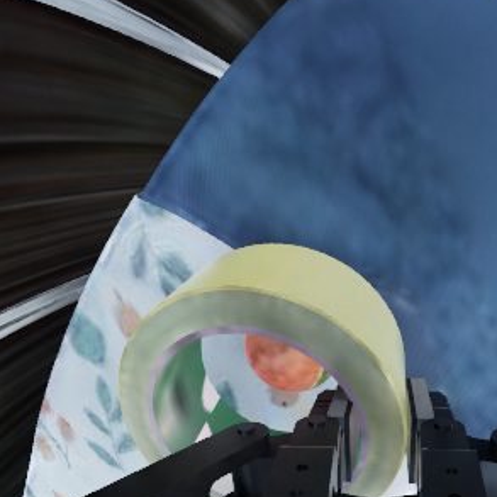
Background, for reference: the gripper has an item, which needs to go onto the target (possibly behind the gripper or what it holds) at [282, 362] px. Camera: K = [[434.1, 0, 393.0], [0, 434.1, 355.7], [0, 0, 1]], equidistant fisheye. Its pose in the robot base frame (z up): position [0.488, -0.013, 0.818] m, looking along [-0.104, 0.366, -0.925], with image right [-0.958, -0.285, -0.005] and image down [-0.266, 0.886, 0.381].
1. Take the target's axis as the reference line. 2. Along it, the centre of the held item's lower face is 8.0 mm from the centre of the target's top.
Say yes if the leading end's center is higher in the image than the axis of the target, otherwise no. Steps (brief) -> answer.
Leading end at [281, 363], target at [282, 362]
Gap along the axis ≈ 8.0 mm
Pushed straight on, it lands at [286, 356]
Its miss has a component of 5.9 px up in the image
Scale that way ≈ 2.1 px/mm
Offset = 5.9 / 2.1 = 2.8 mm
Final answer: yes
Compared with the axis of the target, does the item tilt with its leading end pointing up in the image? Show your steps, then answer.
Leading end at [281, 363]
30 mm back along its center line: [264, 404]
If it were straight, that would be at [262, 396]
The difference has a component of 8.3 px down in the image
At about 2.45 px/mm, that's 8.3 / 2.45 = 3.4 mm
Its back end leans asin(3.4 / 30) = 7° that way, so its leading end points up in the image
Final answer: yes
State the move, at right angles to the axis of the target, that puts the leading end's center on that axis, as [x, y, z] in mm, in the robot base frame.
[1.3, 3.3, 0.0]
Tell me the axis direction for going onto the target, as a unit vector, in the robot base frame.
[0.00, 0.00, -1.00]
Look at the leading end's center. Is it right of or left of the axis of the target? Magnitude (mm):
right, 2.2 mm
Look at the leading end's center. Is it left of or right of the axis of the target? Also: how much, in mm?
right, 2.2 mm
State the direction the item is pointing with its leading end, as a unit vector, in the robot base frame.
[0.03, -0.11, -0.99]
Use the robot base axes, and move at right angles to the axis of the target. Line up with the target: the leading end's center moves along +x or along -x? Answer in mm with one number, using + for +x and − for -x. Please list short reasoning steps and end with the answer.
Move right ≈ -2.2 mm, along [-0.96, -0.29, 0.00]
Move down in the image ≈ 2.8 mm, along [-0.29, 0.96, 0.00]
x: -2.2 × -0.96 + 2.8 × -0.29 = 1.3 mm
Final answer: 1.3
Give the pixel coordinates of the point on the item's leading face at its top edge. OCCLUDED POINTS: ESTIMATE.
[267, 243]
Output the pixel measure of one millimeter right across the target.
2.2
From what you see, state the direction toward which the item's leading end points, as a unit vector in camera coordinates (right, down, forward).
[0.00, -0.48, 0.88]
